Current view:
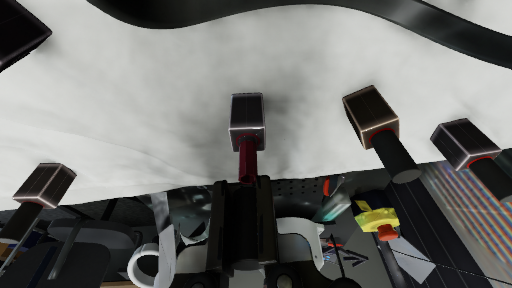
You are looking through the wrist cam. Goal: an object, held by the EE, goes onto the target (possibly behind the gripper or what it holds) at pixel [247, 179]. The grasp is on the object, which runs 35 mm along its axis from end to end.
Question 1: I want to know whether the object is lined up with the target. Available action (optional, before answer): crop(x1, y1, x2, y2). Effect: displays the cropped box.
crop(120, 118, 290, 288)
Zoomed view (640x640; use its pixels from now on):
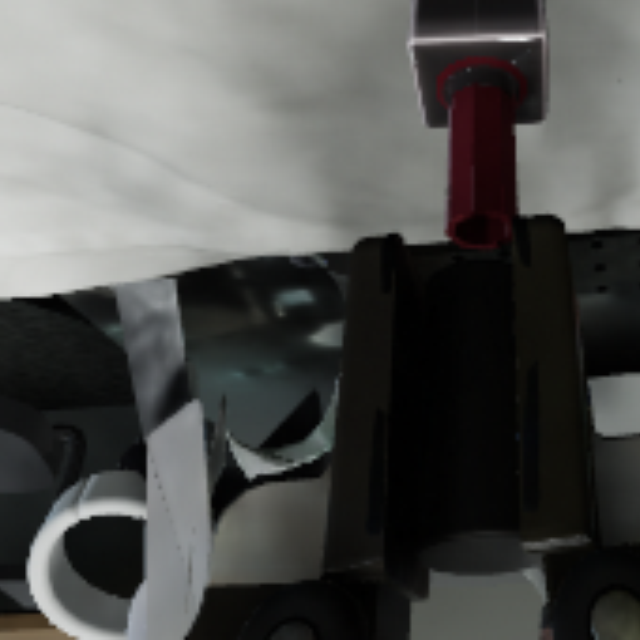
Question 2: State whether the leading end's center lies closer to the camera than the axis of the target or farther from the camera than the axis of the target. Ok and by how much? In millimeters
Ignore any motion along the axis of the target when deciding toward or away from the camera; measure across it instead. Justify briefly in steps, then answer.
Leading end at (481, 289), target at (481, 230)
Gap along the axis ≈ 15.3 mm
Pushed straight on, it lands at (479, 203)
Its miss has a component of 27.8 px closer to the camera
Scale that way ≈ 3.3 px/mm
Offset = 27.8 / 3.3 = 8.4 mm
Answer: closer, 8.4 mm
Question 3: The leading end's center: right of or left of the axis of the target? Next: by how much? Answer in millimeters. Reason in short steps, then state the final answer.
Leading end at (481, 289), target at (481, 230)
Gap along the axis ≈ 15.3 mm
Pushed straight on, it lands at (479, 203)
Its miss has a component of 1.7 px left
Scale that way ≈ 6.05 px/mm
Offset = 1.7 / 6.05 = 0.3 mm
Answer: left, 0.3 mm
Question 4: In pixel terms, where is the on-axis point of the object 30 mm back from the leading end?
(484, 511)
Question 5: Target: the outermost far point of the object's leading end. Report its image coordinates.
(481, 318)
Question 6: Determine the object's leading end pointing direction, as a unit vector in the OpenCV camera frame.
[-0.04, -0.70, 0.71]
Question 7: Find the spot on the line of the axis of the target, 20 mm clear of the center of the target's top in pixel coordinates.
(483, 344)
